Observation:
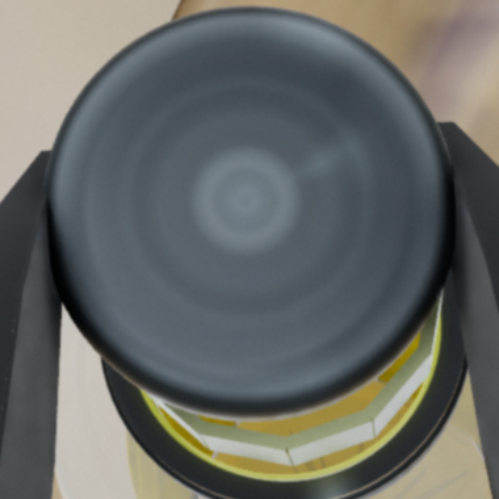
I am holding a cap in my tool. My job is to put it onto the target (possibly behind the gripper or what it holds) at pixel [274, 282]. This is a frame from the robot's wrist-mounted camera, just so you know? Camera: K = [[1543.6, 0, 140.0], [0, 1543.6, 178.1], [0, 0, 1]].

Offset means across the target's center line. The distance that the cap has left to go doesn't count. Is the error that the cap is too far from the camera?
Yes
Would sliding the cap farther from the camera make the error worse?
Yes
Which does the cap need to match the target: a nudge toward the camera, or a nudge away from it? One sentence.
It needs a nudge toward the camera.
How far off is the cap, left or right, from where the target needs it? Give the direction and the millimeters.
0.7 mm left
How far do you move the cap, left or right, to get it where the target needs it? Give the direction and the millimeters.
0.7 mm right
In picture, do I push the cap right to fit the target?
Yes
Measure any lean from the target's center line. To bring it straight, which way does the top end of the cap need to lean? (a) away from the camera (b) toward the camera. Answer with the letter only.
a
